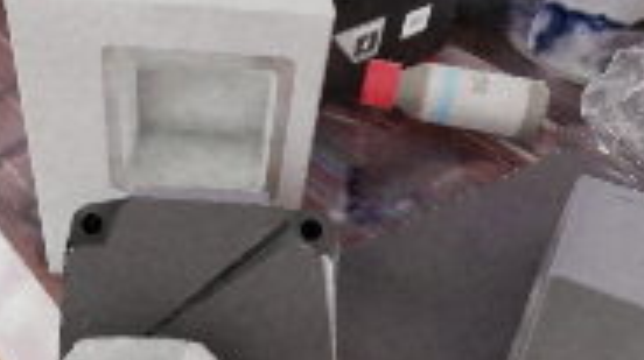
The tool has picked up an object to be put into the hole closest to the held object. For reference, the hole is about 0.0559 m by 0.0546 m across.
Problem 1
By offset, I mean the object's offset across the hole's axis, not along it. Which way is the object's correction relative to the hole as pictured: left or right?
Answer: Left
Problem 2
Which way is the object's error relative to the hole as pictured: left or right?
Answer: Right
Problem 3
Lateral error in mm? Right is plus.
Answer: 5 mm
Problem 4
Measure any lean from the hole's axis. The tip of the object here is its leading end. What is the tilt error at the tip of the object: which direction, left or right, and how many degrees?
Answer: Left, 4°
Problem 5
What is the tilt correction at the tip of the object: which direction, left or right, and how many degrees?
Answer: Right, 4°
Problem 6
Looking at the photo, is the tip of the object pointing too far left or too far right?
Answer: It's pointing too far left.
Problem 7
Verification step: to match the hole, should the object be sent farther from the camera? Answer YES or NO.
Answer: NO
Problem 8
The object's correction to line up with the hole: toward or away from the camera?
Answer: Toward
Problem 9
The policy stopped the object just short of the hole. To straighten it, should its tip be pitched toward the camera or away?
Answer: Its tip should be pitched away from the camera.
